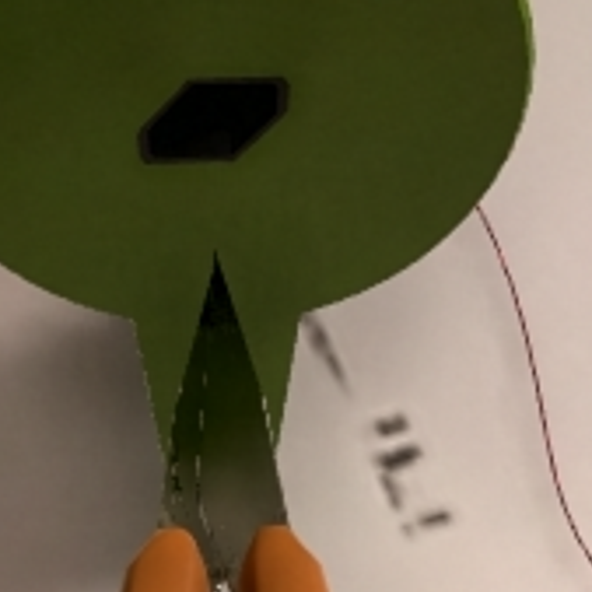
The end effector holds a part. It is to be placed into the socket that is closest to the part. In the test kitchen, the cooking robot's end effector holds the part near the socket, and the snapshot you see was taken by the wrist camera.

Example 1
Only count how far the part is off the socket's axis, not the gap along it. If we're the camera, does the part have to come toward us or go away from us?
toward us
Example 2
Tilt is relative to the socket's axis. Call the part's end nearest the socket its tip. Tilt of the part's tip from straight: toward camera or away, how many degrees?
Away, 7°
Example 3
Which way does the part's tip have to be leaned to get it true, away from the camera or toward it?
Toward
